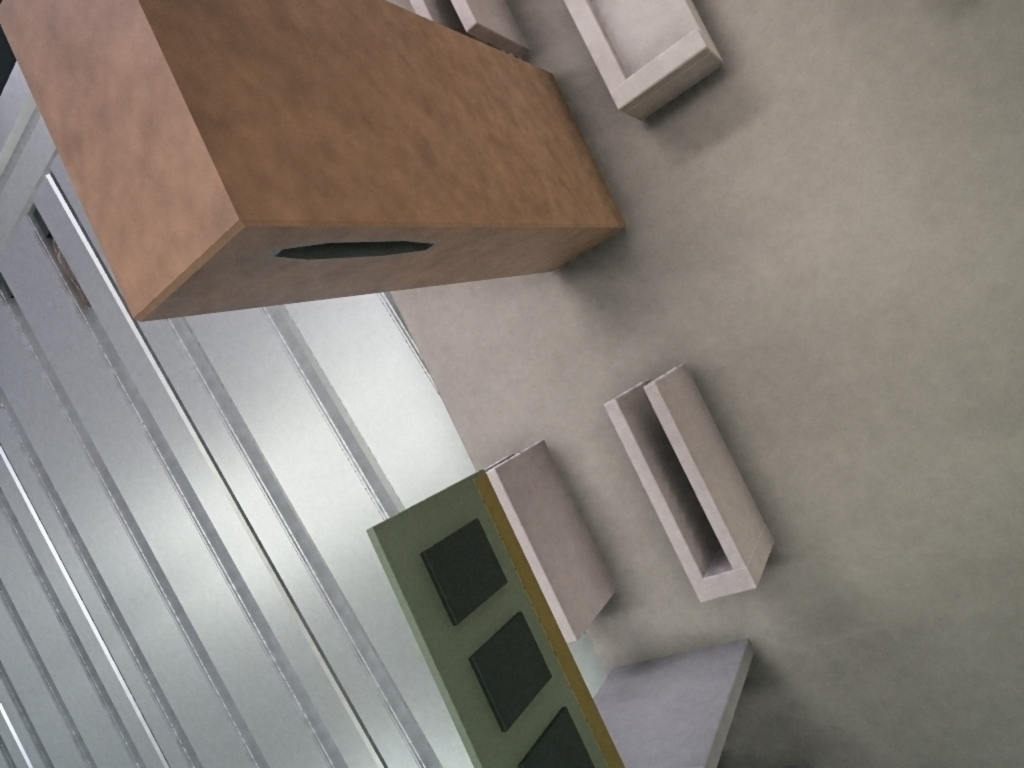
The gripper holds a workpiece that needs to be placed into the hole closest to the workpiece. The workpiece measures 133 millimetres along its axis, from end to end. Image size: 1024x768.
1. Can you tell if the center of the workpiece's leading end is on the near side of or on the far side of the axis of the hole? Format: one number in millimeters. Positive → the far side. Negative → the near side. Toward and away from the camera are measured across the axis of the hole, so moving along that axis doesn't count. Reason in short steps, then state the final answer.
Leading end at (431, 495), hole at (364, 249)
Gap along the axis ≈ 30.1 mm
Pushed straight in, it lands at (339, 298)
Its miss has a component of 34.4 px to the far side
Scale that way ≈ 2.21 px/mm
Offset = 34.4 / 2.21 = 15.6 mm
Answer: 15.6
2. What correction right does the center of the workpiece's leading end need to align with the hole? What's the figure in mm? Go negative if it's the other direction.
5.5
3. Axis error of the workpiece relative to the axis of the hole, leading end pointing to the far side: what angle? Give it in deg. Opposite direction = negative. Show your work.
If it were straight, the workpiece would be seen about 93° from end-on
It's seen about 92° from end-on
Its rear end leans 93 - 92 = 1° to the near side, so its leading end points to the far side
Answer: 1
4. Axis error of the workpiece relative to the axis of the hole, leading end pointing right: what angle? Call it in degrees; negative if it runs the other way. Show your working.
Leading end at (431, 495)
30 mm back along its center line: (526, 700)
If it were straight, that would be at (525, 698)
The difference has a component of 0.2 px right
At about 7.58 px/mm, that's 0.2 / 7.58 = 0.0 mm
Its rear end leans asin(0.0 / 30) = 0° that way
Answer: 0
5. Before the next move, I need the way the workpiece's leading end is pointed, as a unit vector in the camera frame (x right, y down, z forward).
[-0.43, -0.90, 0.07]
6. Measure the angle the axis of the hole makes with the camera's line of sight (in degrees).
73 degrees
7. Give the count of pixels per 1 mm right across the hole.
8.6
